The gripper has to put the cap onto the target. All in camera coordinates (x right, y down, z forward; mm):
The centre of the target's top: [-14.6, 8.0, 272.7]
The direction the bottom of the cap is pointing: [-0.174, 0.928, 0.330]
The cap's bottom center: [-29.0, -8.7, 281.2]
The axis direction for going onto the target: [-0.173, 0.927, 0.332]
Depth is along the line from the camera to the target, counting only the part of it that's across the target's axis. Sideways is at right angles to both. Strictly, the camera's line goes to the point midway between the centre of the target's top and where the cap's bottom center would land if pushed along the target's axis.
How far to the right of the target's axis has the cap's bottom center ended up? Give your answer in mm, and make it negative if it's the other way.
-16.2
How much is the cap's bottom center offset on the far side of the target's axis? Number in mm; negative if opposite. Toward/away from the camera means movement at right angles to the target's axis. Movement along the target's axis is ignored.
+13.9
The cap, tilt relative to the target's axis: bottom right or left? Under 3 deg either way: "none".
none
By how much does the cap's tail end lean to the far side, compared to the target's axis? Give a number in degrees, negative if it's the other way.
0
